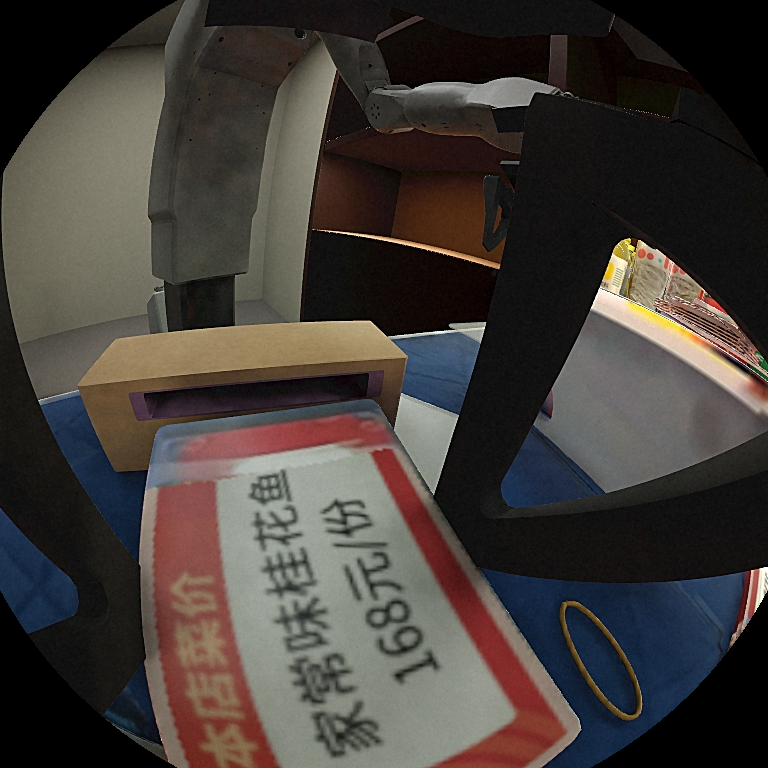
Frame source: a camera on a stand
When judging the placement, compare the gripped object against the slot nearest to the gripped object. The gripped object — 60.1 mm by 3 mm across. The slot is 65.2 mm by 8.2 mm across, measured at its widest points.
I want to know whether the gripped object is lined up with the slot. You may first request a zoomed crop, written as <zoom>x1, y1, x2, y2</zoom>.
<zoom>130, 330, 550, 750</zoom>
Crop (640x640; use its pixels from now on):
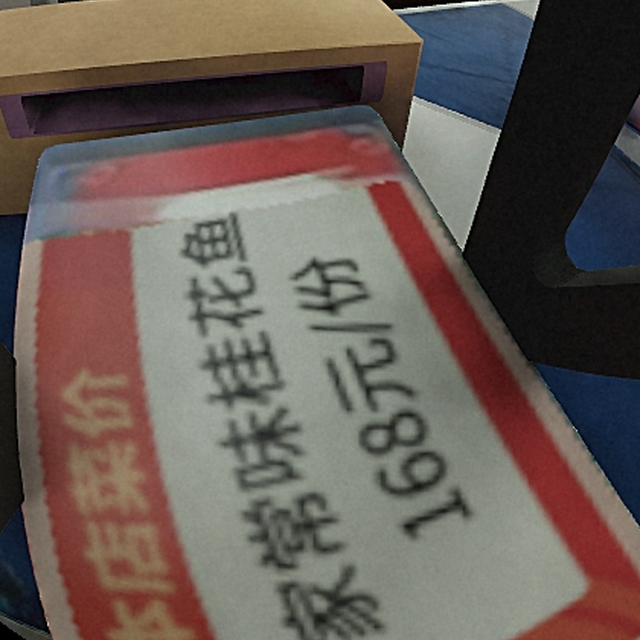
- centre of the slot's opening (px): (193, 99)
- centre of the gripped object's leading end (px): (207, 131)
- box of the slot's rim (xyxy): [19, 65, 364, 134]
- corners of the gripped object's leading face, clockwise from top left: (45, 145), (368, 102), (366, 115), (50, 157)
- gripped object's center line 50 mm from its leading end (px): (279, 435)
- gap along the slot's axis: 7 mm
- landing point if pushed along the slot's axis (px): (205, 108)
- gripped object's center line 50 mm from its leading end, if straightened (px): (273, 428)
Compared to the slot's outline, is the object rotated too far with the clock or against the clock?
against
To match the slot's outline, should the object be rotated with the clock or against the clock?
with
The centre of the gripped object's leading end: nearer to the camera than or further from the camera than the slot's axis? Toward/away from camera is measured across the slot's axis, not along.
further
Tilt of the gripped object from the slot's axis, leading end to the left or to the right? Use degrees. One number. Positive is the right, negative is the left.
-1
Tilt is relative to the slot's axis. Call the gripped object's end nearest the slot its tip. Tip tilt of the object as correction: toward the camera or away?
As correction, the tip should be tilted 4° away from the camera.
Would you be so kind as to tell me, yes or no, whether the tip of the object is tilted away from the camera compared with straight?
No
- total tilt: 4°
